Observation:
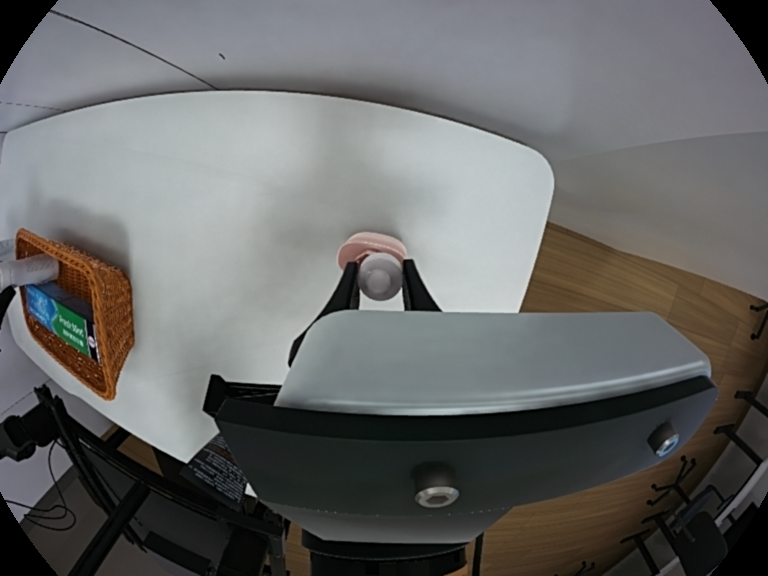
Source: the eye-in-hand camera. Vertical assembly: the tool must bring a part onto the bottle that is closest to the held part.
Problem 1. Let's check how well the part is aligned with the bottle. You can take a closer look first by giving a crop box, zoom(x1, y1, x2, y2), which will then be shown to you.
zoom(340, 210, 440, 310)
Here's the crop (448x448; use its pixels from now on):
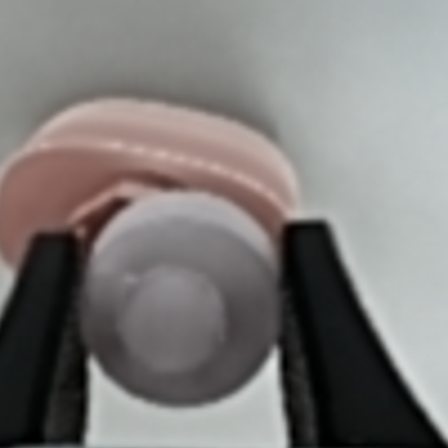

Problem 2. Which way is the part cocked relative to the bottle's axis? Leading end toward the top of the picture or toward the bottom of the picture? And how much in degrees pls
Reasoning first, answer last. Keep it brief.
Leading end at (183, 280)
10 mm back along its center line: (181, 305)
If it were straight, that would be at (180, 297)
The difference has a component of 7.8 px toward the bottom of the picture
At about 7.73 px/mm, that's 7.8 / 7.73 = 1.0 mm
Its back end leans asin(1.0 / 10) = 6° that way, so its leading end points toward the top of the picture
Final answer: up, 6°

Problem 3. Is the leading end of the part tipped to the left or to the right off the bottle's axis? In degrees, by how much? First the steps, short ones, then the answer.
Leading end at (183, 280)
10 mm back along its center line: (181, 305)
If it were straight, that would be at (180, 297)
The difference has a component of 0.7 px to the right
At about 7.93 px/mm, that's 0.7 / 7.93 = 0.1 mm
Its back end leans asin(0.1 / 10) = 1° that way, so its leading end points to the left
Final answer: left, 1°

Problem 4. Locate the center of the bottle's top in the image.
(128, 268)

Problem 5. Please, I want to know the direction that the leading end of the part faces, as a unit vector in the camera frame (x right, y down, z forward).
[0.03, -0.36, 0.93]

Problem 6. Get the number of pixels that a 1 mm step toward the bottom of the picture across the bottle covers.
7.2

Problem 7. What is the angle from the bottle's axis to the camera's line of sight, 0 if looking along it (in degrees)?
13°

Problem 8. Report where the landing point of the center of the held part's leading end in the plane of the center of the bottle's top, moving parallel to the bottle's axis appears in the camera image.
(184, 276)
